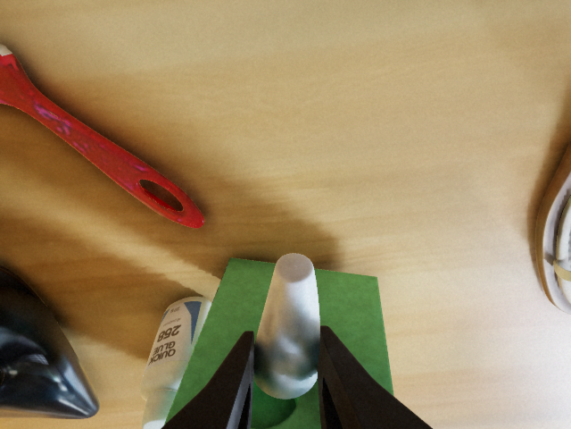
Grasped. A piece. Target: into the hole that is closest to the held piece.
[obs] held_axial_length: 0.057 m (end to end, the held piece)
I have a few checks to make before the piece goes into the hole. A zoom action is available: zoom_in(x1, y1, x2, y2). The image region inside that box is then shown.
zoom_in(160, 119, 470, 429)
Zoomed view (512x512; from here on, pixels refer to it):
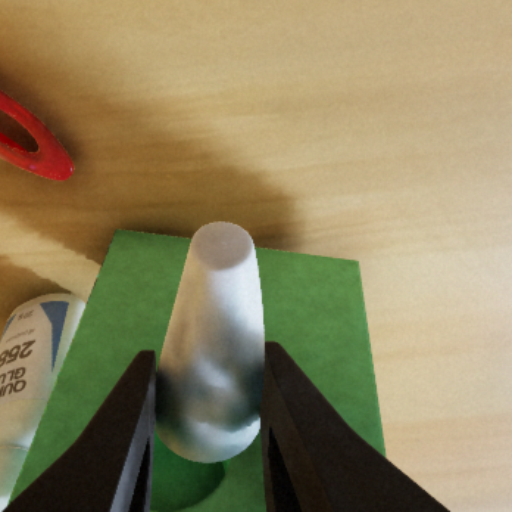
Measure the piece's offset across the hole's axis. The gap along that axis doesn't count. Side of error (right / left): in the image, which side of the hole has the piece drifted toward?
Right
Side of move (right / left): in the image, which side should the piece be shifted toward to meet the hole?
Left
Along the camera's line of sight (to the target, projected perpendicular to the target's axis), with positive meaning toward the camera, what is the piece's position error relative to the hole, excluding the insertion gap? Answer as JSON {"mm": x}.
{"mm": 0.9}
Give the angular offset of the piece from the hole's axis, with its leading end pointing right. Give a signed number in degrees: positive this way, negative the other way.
1
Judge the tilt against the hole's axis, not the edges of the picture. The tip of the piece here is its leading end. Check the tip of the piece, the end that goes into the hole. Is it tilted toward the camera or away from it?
Away from it
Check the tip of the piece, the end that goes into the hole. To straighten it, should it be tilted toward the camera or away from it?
Toward the camera
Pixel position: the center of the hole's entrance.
(166, 446)
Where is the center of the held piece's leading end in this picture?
(206, 407)
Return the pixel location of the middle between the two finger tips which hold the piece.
(207, 372)
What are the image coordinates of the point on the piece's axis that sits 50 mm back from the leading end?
(220, 270)
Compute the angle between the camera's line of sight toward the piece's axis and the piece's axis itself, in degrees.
22°
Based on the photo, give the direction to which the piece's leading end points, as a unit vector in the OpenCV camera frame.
[-0.04, 0.71, 0.71]
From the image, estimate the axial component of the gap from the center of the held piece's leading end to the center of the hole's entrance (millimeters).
17.2 mm
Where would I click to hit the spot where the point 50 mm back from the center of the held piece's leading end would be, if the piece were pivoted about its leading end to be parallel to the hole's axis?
(225, 221)
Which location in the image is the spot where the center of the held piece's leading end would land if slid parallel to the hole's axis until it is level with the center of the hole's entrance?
(201, 452)
